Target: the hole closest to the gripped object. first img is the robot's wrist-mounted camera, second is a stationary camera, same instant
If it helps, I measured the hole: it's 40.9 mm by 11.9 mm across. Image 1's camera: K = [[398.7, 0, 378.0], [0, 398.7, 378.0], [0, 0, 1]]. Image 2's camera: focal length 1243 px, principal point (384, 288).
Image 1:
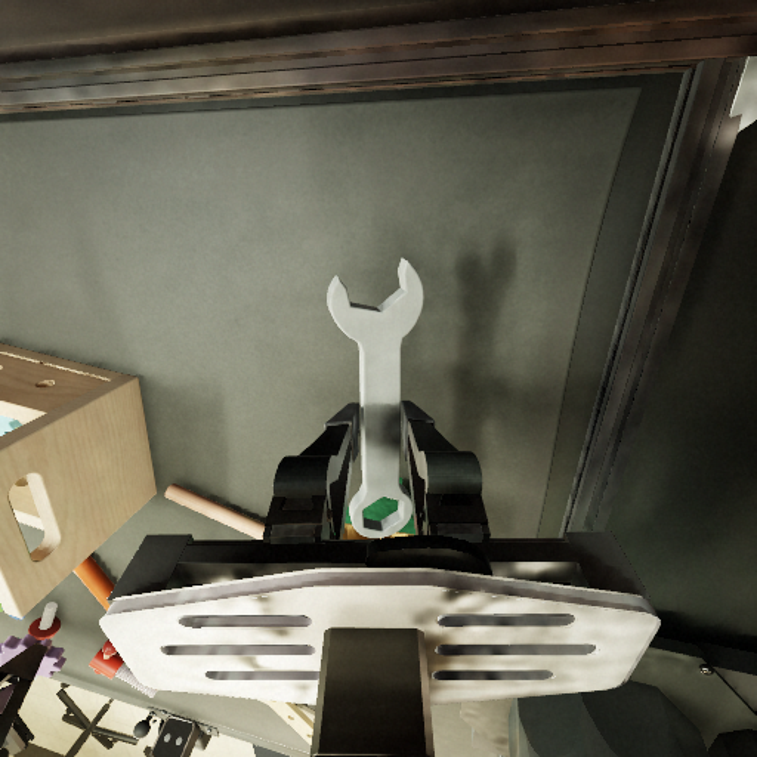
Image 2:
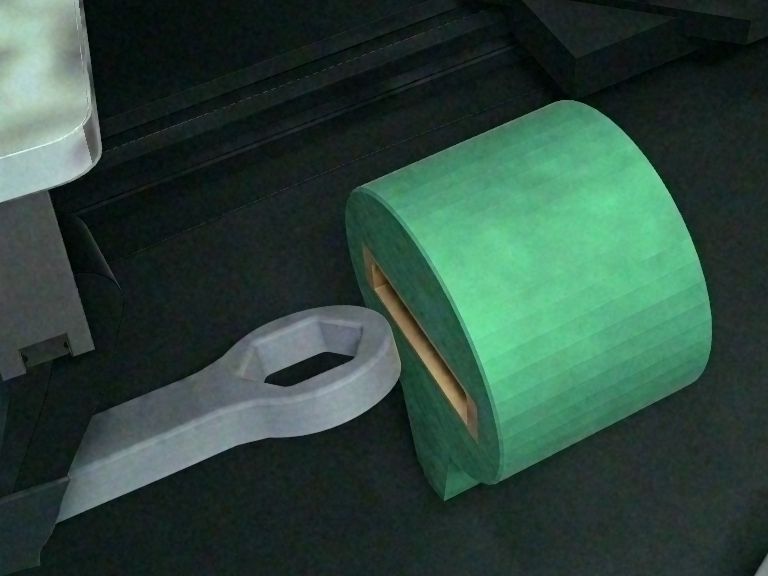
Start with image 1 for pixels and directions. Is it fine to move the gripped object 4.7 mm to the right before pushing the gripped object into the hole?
Not yet. That move goes the wrong way. Twist the gripped object 28° clockwise, as seen from its rear end. Move the gripped object 4.7 mm to the left. Then slide it straight in.

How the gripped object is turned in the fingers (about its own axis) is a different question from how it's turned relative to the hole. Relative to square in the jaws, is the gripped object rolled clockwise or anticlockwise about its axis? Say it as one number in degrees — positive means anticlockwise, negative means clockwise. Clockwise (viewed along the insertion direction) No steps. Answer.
+15
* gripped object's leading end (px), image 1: (382, 532)
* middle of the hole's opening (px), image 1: (374, 536)
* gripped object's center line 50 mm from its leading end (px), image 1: (381, 468)
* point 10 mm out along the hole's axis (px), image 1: (374, 524)
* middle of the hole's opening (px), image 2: (417, 338)
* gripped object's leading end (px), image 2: (388, 332)
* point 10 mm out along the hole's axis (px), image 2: (375, 358)
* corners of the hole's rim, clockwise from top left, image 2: (370, 255), (466, 394), (467, 426), (374, 289)
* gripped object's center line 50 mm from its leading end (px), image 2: (165, 428)
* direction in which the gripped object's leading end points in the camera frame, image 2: [0.89, -0.38, 0.25]
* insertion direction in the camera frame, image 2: [0.88, -0.40, 0.24]
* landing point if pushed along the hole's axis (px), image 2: (406, 323)
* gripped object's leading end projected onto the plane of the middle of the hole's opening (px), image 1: (382, 537)
